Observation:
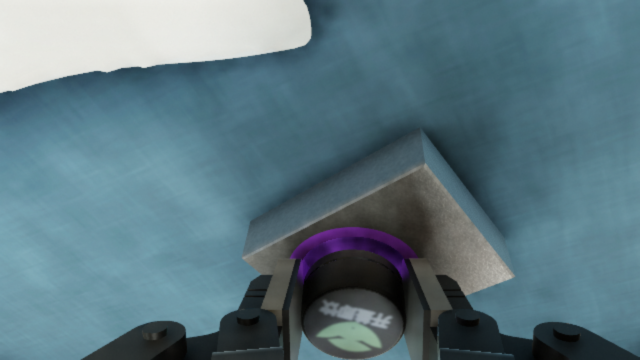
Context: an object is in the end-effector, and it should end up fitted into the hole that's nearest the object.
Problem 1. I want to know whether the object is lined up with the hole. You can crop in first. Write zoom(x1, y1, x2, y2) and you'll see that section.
zoom(270, 160, 460, 350)
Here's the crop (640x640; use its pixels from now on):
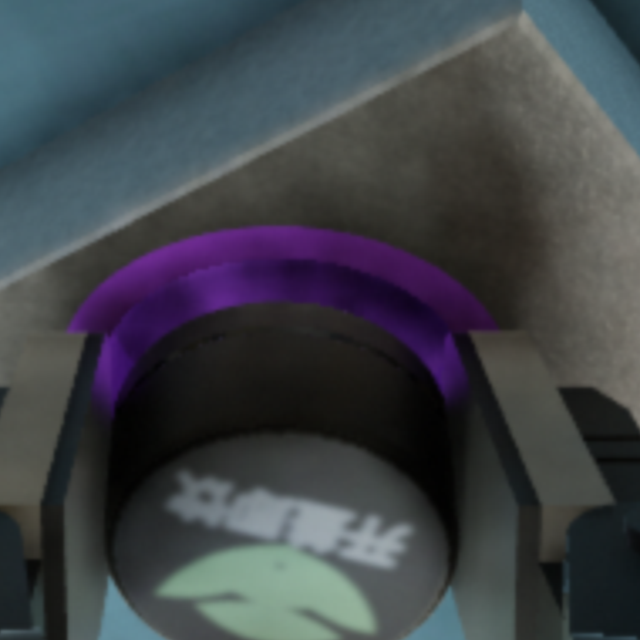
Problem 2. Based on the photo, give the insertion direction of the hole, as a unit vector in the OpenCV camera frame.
[0.07, -0.64, 0.77]
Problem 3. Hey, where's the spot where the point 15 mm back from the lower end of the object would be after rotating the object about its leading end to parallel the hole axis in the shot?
(277, 575)
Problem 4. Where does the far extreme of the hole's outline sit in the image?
(281, 499)
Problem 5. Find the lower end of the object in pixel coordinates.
(280, 431)
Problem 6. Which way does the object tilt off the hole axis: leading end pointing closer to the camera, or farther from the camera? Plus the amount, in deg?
farther, 9°
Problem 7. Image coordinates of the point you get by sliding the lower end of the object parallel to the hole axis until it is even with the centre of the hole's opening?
(281, 386)
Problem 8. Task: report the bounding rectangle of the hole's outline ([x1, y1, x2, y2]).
[100, 259, 468, 499]
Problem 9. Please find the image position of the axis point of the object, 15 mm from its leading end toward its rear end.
(280, 557)
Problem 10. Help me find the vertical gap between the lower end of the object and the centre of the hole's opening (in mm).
5 mm
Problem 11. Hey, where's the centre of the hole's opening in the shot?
(283, 387)
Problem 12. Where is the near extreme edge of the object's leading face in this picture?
(282, 299)
